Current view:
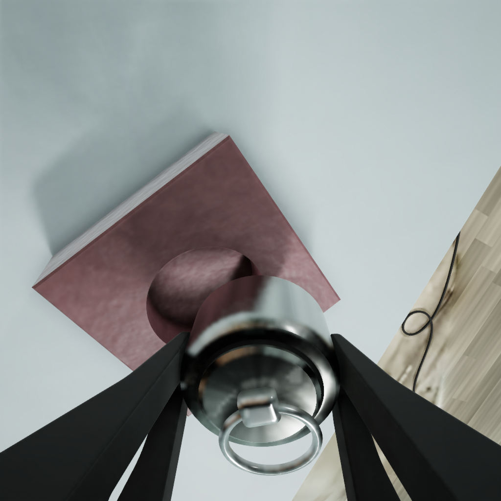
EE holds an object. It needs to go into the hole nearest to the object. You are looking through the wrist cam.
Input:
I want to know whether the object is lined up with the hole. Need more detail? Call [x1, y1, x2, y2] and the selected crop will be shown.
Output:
[80, 140, 380, 440]
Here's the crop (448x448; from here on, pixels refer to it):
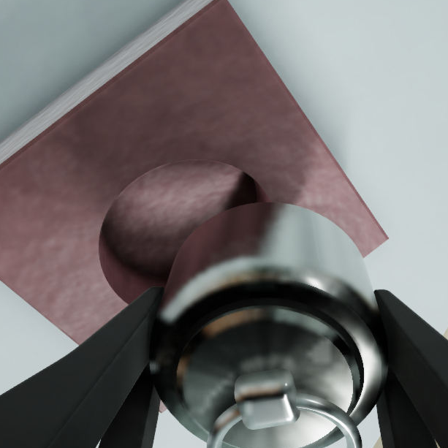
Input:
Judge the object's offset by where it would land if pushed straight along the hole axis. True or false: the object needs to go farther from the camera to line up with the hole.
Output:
False
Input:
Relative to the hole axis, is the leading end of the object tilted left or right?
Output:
right
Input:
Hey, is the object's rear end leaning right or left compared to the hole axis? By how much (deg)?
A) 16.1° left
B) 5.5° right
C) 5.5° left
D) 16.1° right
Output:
A
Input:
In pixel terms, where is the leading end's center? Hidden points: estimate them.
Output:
(268, 290)
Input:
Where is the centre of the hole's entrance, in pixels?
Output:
(192, 243)
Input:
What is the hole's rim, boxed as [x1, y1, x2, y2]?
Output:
[98, 159, 277, 320]
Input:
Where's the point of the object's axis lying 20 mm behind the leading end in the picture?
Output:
(268, 351)
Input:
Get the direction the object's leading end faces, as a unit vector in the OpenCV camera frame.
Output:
[0.03, -0.36, 0.93]
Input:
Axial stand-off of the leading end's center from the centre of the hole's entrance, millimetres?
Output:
20.8 mm
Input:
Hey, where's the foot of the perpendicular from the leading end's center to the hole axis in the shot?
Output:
(206, 289)
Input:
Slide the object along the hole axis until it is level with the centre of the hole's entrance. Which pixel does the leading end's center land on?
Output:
(246, 246)
